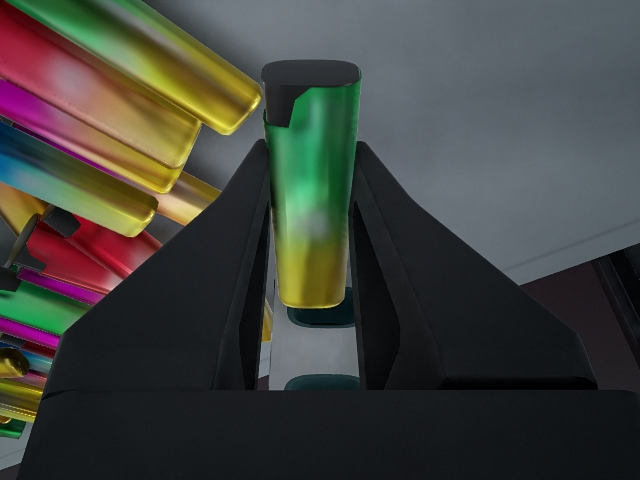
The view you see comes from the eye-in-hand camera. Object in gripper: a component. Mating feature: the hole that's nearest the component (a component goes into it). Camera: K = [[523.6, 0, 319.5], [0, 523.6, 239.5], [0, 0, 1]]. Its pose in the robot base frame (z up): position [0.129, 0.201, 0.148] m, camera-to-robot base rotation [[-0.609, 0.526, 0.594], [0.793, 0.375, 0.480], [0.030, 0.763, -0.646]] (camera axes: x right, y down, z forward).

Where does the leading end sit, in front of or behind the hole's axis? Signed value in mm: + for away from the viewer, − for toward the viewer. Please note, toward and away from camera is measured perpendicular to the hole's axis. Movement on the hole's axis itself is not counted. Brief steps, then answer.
Leading end at [311, 297], hole at [327, 306]
Gap along the axis ≈ 14.7 mm
Pushed straight in, it lands at [311, 313]
Its miss has a component of 7.8 px toward the viewer
Scale that way ≈ 2.71 px/mm
Offset = 7.8 / 2.71 = 2.9 mm
Answer: -2.9

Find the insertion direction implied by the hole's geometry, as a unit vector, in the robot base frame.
[0.79, 0.58, -0.20]

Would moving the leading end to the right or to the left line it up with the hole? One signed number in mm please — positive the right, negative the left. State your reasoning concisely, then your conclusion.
Leading end at [311, 297], hole at [327, 306]
Gap along the axis ≈ 14.7 mm
Pushed straight in, it lands at [311, 313]
Its miss has a component of 15.8 px to the left
Scale that way ≈ 2.88 px/mm
Offset = 15.8 / 2.88 = 5.5 mm
Answer: 5.5

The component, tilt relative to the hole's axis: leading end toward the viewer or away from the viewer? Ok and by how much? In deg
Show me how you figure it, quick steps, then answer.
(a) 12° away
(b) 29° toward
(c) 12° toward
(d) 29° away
Leading end at [311, 297]
50 mm back along its center line: [311, 181]
If it were straight, that would be at [314, 216]
The difference has a component of 36.9 px away from the viewer
At about 3.45 px/mm, that's 36.9 / 3.45 = 10.7 mm
Its tail end leans asin(10.7 / 50) = 12° that way, so its leading end points toward the viewer
Answer: c

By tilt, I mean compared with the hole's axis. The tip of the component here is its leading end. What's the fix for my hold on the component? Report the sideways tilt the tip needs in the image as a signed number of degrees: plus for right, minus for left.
-2°

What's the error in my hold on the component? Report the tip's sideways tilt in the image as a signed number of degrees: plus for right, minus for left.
2°

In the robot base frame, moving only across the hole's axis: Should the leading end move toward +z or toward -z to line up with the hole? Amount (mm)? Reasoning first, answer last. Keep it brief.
Move to the right ≈ 5.5 mm, along [-0.58, 0.81, 0.09]
Move away from the viewer ≈ 2.9 mm, along [-0.22, -0.05, -0.98]
z: 5.5 × 0.09 + 2.9 × -0.98 = -2.3 mm
Answer: -z, 2.3 mm

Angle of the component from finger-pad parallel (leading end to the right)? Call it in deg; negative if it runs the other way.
3

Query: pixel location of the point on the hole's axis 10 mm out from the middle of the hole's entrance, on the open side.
[328, 295]

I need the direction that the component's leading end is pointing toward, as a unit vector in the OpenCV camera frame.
[-0.01, 0.66, 0.75]
